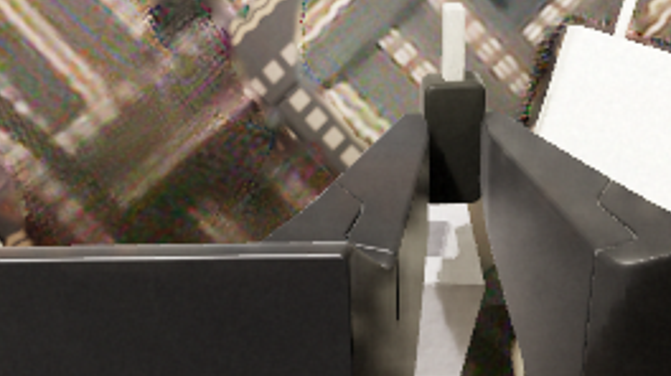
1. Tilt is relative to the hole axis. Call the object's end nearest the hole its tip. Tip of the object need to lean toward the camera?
No
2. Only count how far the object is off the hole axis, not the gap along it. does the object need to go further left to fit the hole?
yes
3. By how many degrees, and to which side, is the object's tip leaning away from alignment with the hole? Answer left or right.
10.1 degrees, right
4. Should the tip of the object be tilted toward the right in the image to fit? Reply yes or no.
no
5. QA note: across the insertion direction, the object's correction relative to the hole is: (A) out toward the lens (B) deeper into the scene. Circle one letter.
B
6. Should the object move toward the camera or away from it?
away
